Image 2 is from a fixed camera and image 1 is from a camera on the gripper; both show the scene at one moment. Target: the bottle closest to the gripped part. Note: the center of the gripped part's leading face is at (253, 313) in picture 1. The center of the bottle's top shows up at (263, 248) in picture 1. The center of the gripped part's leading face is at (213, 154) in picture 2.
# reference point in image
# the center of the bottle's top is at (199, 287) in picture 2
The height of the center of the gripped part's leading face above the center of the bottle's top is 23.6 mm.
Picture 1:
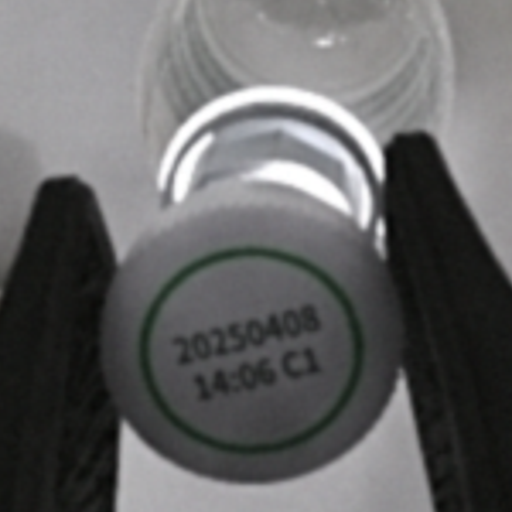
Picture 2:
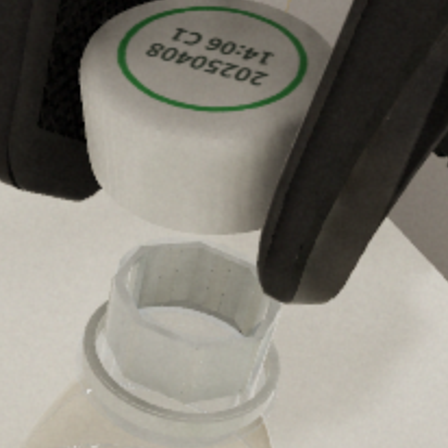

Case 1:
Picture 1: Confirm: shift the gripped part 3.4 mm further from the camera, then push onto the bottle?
No. Swing the gripped part's tail end 2° to the left and 13° further from the camera, pivoting on its leading end. Then make that move, and push it straight on.
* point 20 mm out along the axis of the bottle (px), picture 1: (248, 323)
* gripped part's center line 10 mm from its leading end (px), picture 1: (252, 340)
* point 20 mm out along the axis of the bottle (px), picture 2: (227, 174)
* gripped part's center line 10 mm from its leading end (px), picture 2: (213, 87)
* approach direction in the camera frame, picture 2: [-0.27, 0.71, 0.65]
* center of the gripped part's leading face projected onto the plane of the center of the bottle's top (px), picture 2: (181, 293)
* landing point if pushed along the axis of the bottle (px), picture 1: (270, 226)

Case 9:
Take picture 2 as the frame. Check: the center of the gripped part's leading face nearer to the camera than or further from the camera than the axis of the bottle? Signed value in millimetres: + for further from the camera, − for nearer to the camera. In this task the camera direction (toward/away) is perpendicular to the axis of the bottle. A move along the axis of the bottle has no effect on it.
-2.4

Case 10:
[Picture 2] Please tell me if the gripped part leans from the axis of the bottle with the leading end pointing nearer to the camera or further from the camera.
further

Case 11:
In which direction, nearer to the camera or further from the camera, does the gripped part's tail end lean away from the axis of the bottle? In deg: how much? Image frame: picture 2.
9° nearer
